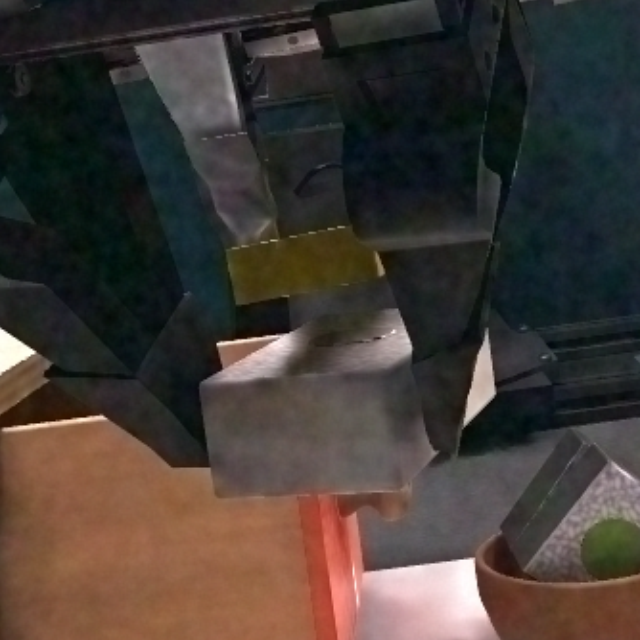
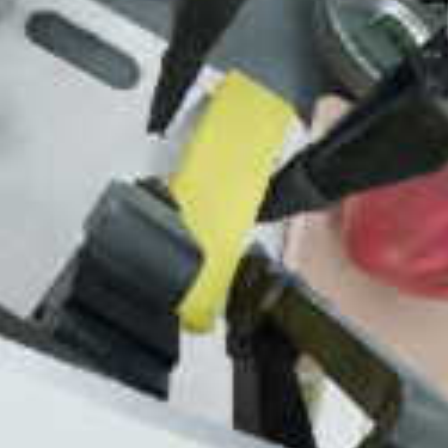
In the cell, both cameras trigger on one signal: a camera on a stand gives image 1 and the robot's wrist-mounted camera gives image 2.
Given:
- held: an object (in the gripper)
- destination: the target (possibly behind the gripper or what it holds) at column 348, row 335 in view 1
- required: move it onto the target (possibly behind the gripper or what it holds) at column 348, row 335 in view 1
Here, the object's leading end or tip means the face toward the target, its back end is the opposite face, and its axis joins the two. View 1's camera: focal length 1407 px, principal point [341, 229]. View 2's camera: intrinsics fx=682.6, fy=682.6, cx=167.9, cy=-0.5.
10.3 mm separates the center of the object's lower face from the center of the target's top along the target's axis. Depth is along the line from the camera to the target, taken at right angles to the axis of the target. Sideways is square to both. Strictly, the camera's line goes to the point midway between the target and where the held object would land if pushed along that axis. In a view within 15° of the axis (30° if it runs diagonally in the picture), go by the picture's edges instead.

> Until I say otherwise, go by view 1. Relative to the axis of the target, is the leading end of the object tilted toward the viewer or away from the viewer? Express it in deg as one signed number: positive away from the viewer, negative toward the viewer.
-5
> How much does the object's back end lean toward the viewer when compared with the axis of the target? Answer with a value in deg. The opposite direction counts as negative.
-5
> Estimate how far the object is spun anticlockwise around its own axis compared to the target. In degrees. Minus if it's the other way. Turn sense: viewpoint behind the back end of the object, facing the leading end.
13
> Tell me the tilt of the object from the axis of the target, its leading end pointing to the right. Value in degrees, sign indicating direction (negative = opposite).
3
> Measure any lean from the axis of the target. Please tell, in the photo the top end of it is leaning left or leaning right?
left
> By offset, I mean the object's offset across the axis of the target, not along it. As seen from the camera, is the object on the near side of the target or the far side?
far
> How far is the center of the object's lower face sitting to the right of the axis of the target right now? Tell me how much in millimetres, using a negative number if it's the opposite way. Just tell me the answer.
-1.3
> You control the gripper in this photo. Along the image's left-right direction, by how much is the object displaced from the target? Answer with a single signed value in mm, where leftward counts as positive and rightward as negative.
+1.3 mm
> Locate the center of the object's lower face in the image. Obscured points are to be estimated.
[333, 281]
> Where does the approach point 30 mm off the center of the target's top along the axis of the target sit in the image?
[326, 181]
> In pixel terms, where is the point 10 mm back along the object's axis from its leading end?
[323, 231]
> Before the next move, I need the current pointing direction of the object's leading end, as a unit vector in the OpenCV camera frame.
[0.19, 0.98, 0.00]
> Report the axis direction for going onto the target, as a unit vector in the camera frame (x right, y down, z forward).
[0.14, 0.99, 0.08]
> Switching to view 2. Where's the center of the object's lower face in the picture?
[208, 195]
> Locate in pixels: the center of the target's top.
[193, 195]
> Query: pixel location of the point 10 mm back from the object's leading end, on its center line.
[224, 186]
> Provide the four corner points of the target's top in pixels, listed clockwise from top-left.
[207, 88], [288, 161], [175, 331], [77, 236]
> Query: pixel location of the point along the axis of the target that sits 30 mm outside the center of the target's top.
[236, 158]
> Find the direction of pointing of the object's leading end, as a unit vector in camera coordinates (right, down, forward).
[-0.40, 0.47, 0.78]
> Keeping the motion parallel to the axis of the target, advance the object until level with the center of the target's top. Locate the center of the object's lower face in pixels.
[194, 206]
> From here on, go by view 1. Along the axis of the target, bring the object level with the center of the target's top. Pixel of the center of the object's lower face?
[341, 333]
